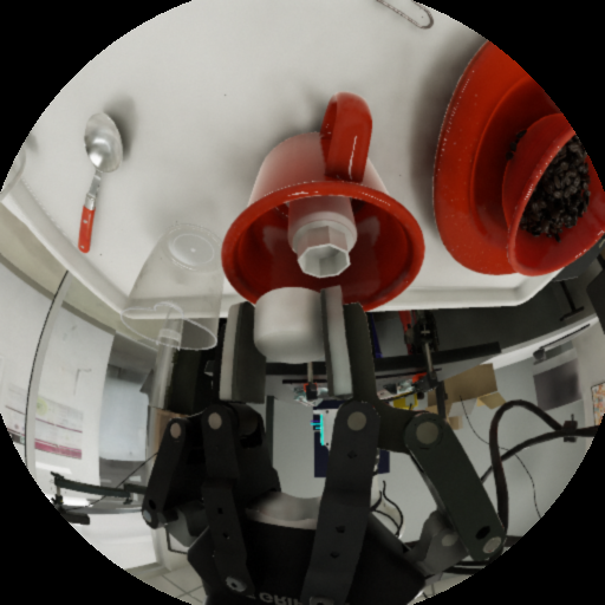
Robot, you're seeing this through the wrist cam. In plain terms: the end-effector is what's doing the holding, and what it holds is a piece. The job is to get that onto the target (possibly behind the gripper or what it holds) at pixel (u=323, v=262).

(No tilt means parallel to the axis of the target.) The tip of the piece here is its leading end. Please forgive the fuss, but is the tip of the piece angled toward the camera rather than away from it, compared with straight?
No

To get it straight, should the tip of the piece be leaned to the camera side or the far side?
Lean it 8° to the camera side.

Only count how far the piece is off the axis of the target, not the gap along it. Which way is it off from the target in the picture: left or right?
Left

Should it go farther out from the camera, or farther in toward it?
Farther out from the camera, 3.7 mm.

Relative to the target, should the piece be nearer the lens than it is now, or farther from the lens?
Farther
